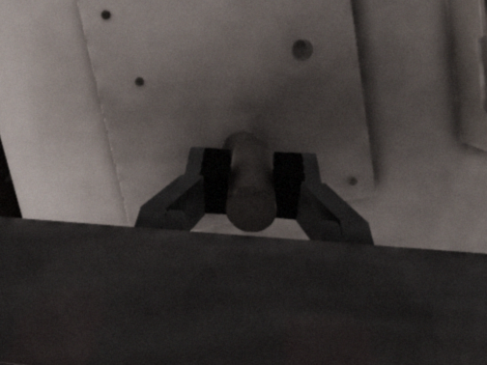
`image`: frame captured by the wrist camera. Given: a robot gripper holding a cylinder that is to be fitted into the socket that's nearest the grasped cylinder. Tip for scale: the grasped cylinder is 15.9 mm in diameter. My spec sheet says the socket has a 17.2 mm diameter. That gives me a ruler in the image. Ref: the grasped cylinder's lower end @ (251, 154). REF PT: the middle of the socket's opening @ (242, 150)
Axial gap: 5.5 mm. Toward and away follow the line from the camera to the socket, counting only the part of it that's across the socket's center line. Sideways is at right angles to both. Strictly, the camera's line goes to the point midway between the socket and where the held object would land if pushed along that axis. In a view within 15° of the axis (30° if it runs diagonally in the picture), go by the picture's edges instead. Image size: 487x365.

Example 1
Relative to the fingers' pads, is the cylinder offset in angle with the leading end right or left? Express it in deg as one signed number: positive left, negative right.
0.0

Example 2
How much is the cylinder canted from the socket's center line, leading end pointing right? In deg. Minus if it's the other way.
+10.6

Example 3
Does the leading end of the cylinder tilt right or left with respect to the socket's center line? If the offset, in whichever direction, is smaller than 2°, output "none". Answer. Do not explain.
Right

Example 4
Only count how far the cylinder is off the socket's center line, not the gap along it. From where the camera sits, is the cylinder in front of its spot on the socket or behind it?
behind

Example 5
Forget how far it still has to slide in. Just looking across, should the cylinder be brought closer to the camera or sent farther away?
closer
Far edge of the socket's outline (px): (251, 167)
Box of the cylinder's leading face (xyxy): [232, 136, 270, 172]
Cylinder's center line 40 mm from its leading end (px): (251, 196)
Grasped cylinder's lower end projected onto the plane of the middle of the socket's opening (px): (249, 151)
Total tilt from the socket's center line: 10.6°
